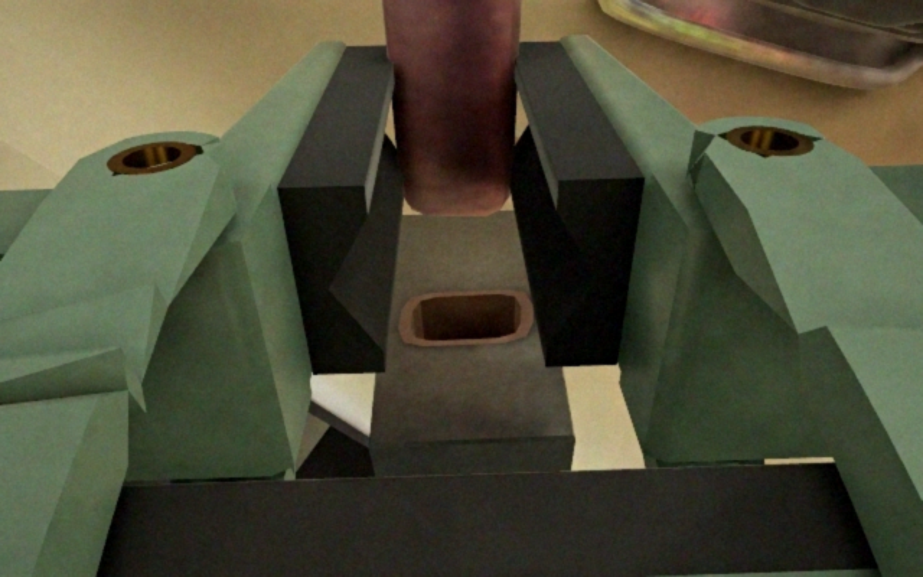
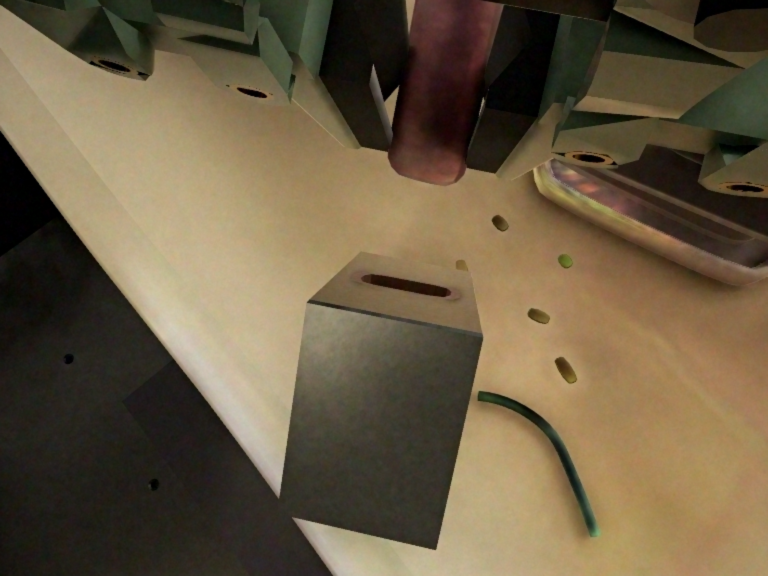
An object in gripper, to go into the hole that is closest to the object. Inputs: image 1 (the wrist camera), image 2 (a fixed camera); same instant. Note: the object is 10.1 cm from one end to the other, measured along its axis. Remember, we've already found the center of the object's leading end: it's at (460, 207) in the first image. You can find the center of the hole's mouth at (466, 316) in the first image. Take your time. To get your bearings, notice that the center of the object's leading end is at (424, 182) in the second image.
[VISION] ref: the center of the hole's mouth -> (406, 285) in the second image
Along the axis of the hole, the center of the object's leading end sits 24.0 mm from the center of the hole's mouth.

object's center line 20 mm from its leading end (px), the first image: (457, 99)
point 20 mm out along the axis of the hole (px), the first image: (462, 236)
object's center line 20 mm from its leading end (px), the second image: (442, 92)
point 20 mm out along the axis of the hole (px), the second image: (421, 200)
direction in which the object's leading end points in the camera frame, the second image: [-0.18, 0.95, 0.24]
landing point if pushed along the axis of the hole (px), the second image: (406, 282)
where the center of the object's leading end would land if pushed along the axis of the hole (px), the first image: (465, 307)
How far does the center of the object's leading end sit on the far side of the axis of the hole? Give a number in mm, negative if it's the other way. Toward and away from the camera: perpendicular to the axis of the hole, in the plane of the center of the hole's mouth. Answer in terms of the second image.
2.6
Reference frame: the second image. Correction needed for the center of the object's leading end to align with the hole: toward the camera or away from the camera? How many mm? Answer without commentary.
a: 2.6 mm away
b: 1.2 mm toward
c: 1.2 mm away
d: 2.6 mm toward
d
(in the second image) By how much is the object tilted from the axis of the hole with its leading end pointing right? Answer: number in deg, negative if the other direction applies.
-0.7
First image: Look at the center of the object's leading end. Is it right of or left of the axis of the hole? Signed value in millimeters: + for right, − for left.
-0.2
